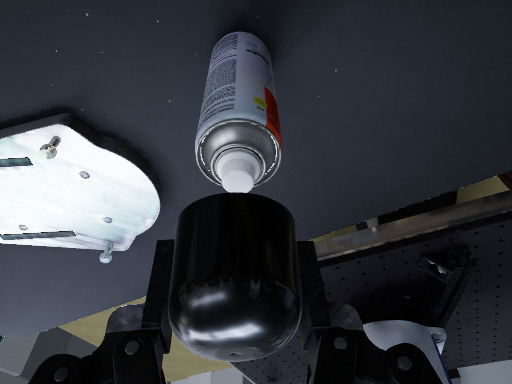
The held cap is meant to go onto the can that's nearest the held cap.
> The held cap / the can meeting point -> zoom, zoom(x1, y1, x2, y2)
zoom(70, 84, 370, 384)
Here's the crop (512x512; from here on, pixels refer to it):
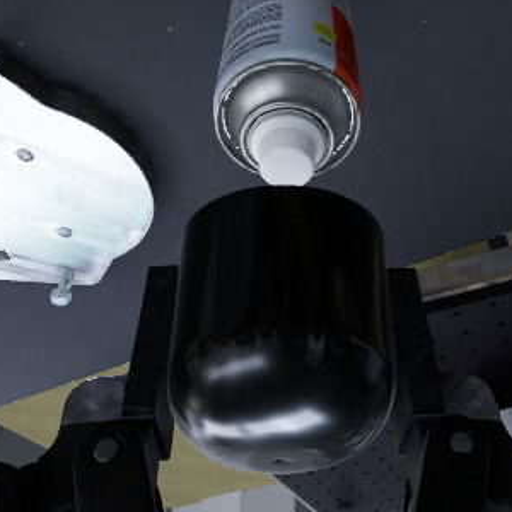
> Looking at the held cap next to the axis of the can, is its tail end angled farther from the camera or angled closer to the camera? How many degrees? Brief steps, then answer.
If it were straight, the held cap would be seen about 49° from end-on
It's seen about 56° from end-on
Its tail end leans 56 - 49 = 7° farther from the camera, so its leading end points closer to the camera
Final answer: 7 degrees farther
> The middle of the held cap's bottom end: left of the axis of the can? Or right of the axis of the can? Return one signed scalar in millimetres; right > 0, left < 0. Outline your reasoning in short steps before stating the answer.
Leading end at (283, 248), can at (286, 170)
Gap along the axis ≈ 37.8 mm
Pushed straight on, it lands at (286, 156)
Its miss has a component of 1.3 px left
Scale that way ≈ 3.21 px/mm
Offset = 1.3 / 3.21 = 0.4 mm
Final answer: -0.4
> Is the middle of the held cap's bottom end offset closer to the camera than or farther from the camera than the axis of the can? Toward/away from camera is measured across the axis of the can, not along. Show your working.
Leading end at (283, 248), can at (286, 170)
Gap along the axis ≈ 37.8 mm
Pushed straight on, it lands at (286, 156)
Its miss has a component of 13.6 px closer to the camera
Scale that way ≈ 2.44 px/mm
Offset = 13.6 / 2.44 = 5.6 mm
Final answer: Closer
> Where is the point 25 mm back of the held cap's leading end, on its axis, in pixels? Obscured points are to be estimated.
(283, 337)
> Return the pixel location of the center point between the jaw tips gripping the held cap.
(284, 280)
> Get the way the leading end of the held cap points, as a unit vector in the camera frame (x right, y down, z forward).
[-0.03, -0.77, 0.64]
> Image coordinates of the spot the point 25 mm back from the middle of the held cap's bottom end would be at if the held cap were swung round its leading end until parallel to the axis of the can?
(281, 330)
